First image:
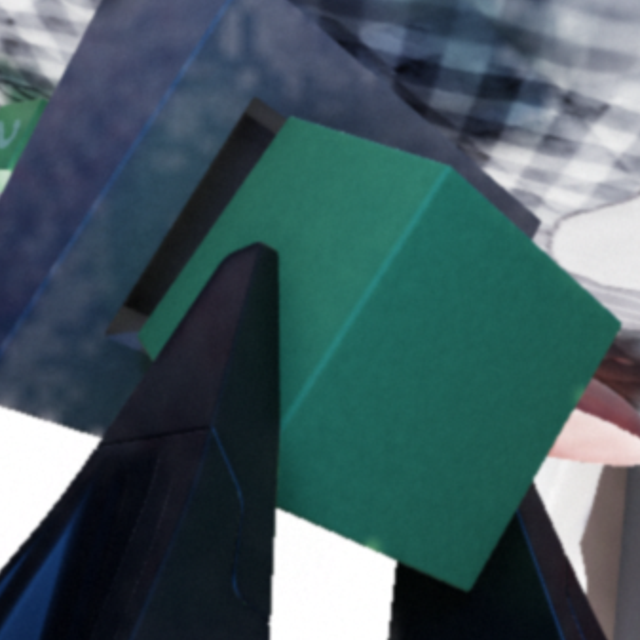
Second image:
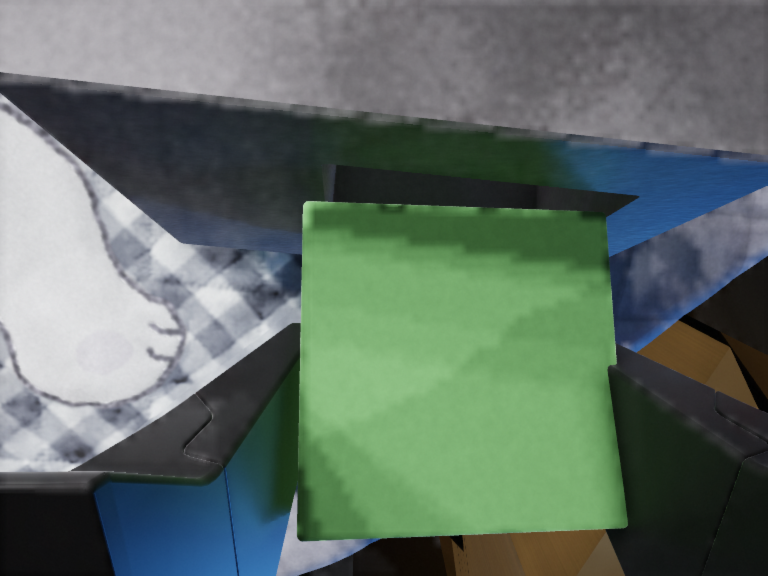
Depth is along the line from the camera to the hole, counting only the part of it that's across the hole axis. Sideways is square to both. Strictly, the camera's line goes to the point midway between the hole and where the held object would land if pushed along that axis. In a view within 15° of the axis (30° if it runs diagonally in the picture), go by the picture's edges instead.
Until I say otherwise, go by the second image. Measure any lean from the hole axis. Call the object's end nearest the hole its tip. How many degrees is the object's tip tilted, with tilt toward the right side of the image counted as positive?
-5°
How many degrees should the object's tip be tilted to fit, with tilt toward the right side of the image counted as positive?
5°
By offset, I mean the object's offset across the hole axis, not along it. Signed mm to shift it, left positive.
-5 mm
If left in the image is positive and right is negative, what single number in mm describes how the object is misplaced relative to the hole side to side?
+5 mm
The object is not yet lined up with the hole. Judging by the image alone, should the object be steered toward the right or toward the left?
Toward the right
